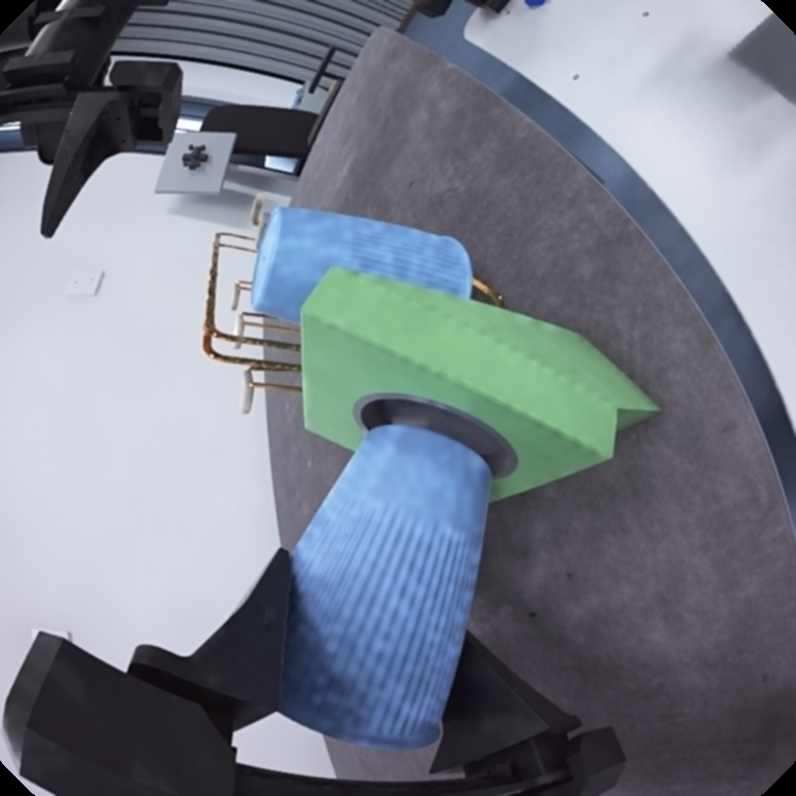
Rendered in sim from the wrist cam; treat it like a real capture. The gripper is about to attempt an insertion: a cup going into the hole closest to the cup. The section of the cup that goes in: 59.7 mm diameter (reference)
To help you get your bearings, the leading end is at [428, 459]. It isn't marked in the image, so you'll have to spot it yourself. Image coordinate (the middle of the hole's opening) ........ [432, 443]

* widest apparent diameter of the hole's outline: 156 px
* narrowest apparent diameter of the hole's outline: 60 px
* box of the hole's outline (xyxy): [361, 398, 509, 477]
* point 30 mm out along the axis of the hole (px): [406, 511]
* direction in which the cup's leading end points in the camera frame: [0.35, -0.80, 0.50]
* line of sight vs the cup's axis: 67°
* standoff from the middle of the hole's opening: 3 mm
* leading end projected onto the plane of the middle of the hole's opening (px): [430, 454]
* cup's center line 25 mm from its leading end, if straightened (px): [407, 512]
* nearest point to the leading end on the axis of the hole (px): [430, 449]
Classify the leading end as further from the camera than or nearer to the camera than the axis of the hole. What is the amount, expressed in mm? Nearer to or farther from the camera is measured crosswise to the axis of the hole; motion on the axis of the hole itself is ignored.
13 mm further
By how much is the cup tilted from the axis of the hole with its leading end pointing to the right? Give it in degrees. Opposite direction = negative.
-1
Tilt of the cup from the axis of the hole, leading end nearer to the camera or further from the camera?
further
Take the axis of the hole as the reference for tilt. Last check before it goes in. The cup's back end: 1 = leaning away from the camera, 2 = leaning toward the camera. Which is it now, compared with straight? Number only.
2
